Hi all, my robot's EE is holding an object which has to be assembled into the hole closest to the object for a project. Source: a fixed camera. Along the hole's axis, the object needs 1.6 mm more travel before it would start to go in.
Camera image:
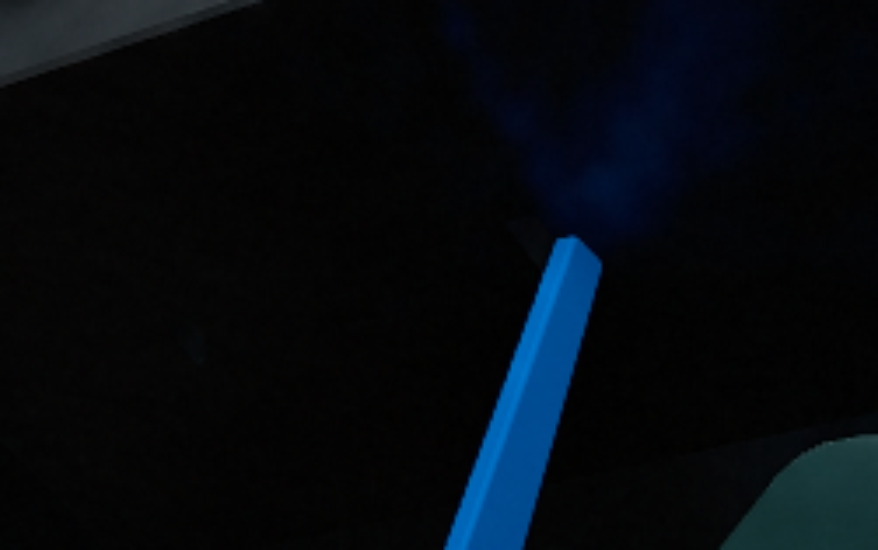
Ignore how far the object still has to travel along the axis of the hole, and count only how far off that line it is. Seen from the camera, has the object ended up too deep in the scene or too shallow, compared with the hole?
Too shallow
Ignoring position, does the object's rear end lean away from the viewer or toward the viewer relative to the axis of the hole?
away
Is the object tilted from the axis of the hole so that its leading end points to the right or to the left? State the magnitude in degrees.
right, 3 deg
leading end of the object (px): [581, 247]
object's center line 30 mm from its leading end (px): [505, 485]
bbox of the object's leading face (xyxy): [559, 227, 603, 268]
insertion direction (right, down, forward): [0.16, -0.78, 0.61]
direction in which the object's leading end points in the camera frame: [0.23, -0.80, 0.55]
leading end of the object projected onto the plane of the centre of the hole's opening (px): [584, 236]
